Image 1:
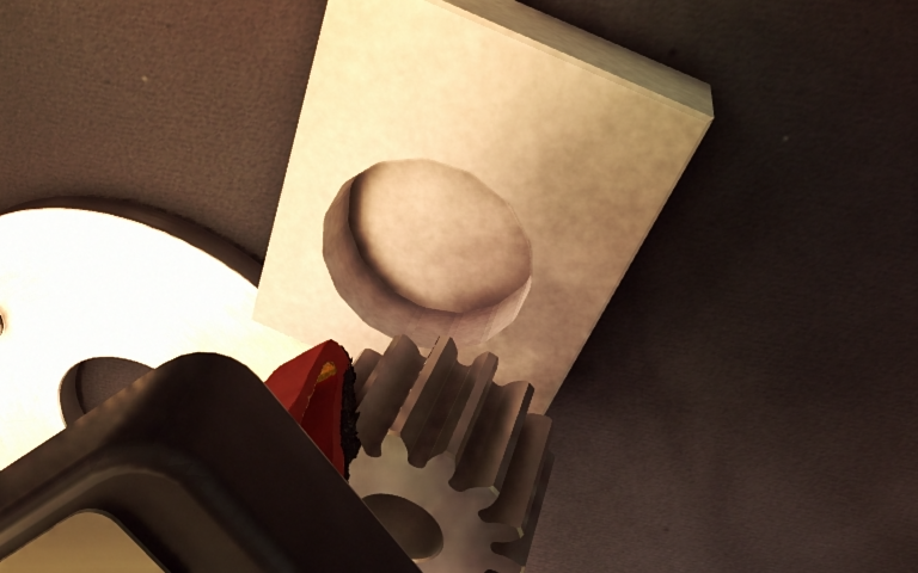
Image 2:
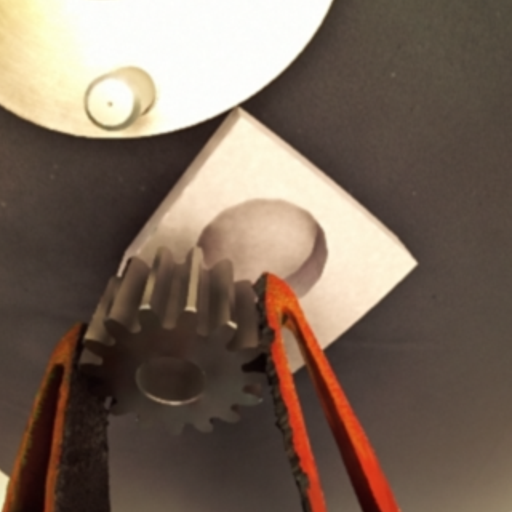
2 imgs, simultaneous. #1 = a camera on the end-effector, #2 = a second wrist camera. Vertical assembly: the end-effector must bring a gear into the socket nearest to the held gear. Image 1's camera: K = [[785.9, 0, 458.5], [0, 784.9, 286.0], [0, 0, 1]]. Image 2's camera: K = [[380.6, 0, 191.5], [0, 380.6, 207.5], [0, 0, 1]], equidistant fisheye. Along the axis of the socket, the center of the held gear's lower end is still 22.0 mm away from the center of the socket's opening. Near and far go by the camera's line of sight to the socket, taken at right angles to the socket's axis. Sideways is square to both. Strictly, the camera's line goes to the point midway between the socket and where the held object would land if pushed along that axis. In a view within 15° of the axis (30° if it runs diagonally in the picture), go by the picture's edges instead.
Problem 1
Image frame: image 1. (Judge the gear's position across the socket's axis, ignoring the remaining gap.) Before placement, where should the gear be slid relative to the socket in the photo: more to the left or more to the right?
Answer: It should be slid more to the left.
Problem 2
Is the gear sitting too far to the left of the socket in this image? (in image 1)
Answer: No
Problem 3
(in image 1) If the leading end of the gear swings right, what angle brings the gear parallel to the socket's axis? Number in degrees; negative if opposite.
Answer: -2
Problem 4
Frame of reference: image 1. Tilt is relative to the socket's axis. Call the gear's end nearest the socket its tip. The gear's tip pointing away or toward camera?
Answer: toward
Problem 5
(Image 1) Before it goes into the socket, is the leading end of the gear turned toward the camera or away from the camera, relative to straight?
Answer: toward
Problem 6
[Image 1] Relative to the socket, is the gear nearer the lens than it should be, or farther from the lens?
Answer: Farther
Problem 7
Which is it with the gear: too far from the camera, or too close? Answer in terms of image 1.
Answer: Too far from the camera, 17.2 mm.
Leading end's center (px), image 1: (445, 425)
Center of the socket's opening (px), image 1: (424, 260)
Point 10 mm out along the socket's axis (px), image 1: (409, 285)
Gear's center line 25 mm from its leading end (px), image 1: (398, 526)
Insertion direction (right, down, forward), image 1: [0.23, -0.50, 0.83]
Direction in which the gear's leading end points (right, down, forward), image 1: [0.29, -0.52, 0.80]
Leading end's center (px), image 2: (181, 313)
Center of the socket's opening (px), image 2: (261, 260)
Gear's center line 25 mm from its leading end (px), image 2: (171, 380)
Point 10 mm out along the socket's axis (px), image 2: (265, 279)
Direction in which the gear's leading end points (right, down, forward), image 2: [0.06, -0.37, 0.93]
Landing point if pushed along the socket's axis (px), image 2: (185, 268)
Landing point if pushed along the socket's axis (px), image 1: (470, 357)
